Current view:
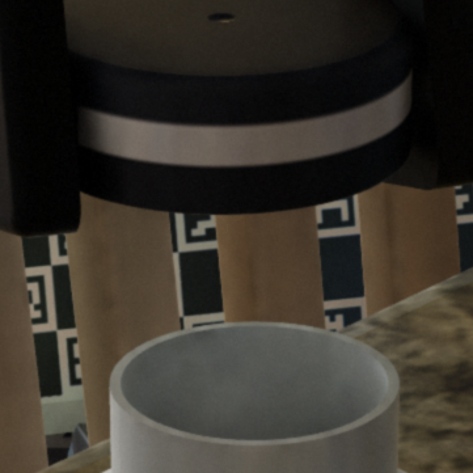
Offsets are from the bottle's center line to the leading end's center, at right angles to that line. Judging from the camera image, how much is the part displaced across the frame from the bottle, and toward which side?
3.3 mm toward the left

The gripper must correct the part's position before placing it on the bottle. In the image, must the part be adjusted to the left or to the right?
To the right

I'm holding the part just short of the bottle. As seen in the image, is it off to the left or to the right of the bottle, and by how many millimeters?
To the left, 3.3 mm

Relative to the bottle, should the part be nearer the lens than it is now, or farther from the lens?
Nearer

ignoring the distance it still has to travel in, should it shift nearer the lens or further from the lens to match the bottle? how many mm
nearer the lens, 1.0 mm

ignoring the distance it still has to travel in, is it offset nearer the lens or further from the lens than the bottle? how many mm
further from the lens, 1.0 mm
